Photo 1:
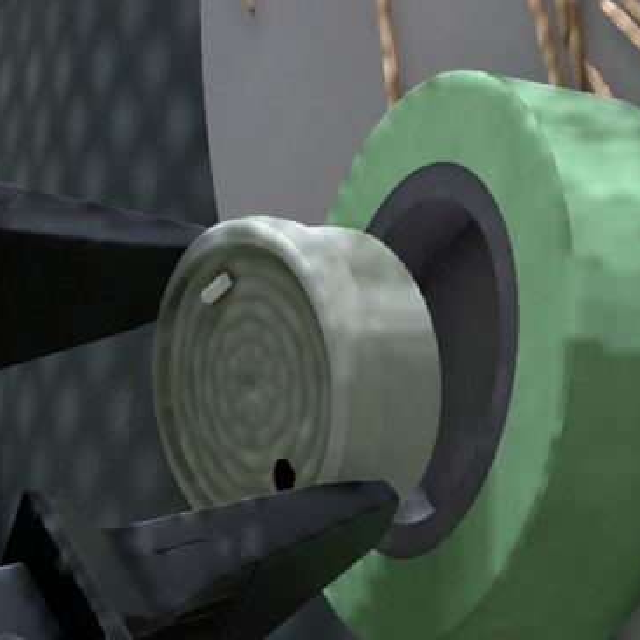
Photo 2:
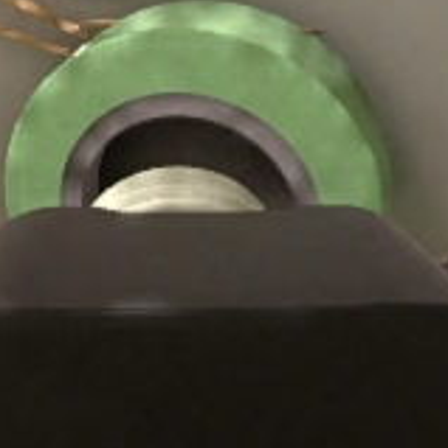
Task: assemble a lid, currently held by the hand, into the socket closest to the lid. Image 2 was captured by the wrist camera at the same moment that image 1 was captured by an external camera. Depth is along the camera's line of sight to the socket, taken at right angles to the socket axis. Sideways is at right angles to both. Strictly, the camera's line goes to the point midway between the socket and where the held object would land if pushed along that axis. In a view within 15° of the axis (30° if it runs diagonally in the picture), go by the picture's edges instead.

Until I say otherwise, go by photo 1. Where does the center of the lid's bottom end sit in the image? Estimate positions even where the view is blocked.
(346, 376)
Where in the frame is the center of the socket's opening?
(416, 359)
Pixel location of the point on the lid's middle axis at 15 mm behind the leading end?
(268, 383)
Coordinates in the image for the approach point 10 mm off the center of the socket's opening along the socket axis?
(360, 351)
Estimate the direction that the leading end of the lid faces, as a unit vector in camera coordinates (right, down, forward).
[0.75, -0.05, 0.65]
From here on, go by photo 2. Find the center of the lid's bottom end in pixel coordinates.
(177, 259)
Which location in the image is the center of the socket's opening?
(187, 218)
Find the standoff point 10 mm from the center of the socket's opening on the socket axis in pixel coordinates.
(176, 238)
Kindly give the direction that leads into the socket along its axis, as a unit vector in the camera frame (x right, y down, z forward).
[0.21, -0.24, 0.95]
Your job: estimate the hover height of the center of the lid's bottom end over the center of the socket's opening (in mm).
10
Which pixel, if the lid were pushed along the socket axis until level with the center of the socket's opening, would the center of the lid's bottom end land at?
(187, 238)
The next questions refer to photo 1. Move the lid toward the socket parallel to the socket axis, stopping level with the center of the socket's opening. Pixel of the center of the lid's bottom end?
(403, 383)
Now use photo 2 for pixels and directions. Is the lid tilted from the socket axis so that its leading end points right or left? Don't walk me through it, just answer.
Left
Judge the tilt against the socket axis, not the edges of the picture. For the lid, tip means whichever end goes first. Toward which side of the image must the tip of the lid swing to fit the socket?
Right
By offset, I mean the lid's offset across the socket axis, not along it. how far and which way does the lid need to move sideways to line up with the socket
2 mm left
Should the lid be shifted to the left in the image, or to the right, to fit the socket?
It should be shifted to the left.
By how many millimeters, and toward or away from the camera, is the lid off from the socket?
5 mm away from the camera.
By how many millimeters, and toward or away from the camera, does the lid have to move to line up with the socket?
5 mm toward the camera.
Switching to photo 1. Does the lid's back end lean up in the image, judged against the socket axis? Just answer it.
No
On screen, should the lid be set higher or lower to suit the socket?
higher
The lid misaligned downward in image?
Yes
